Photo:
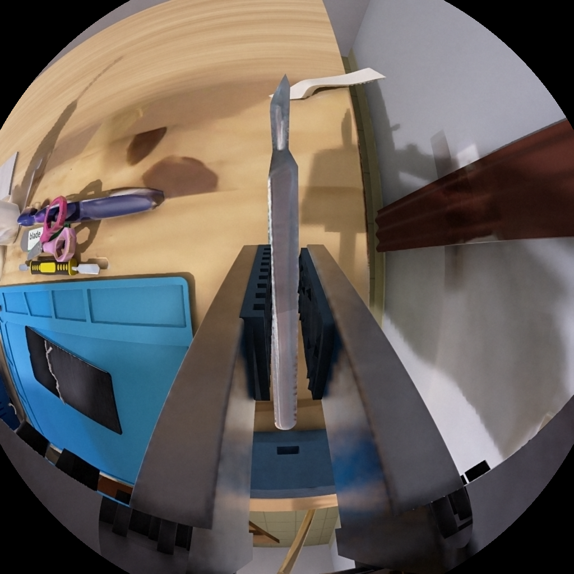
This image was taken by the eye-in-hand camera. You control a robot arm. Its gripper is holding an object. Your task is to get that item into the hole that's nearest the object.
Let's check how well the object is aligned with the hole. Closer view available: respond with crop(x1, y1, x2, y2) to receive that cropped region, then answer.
crop(200, 350, 330, 480)
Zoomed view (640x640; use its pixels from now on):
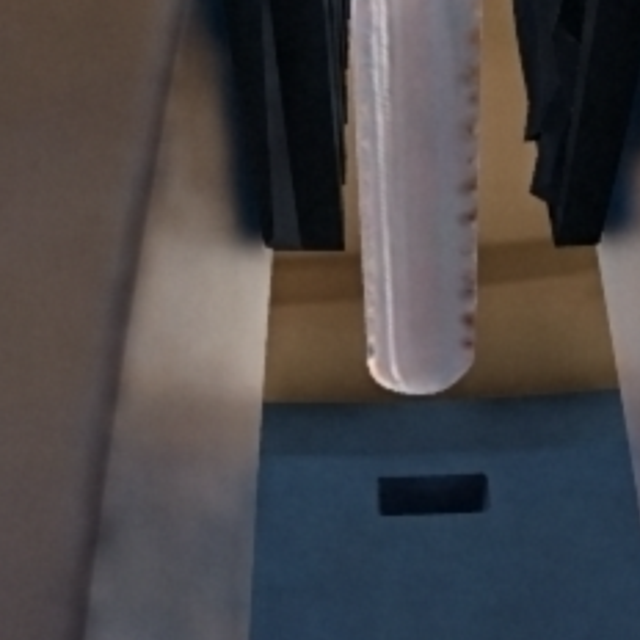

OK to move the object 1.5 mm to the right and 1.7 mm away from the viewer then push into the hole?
No. Swing the object's rear end 14 degrees toward the viewer, pivoting on its leading end. Then make that move, and guide it straight in.

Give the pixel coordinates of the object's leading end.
(417, 388)

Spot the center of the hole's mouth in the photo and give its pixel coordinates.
(432, 494)

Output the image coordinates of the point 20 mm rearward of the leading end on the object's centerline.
(415, 237)

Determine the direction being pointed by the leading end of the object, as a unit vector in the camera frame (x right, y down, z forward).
[0.01, 0.98, 0.20]

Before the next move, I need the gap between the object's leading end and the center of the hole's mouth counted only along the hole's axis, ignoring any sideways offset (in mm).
32.0

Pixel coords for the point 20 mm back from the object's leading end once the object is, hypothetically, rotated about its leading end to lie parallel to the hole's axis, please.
(416, 279)

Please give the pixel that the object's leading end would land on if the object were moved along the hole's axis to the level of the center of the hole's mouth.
(419, 507)
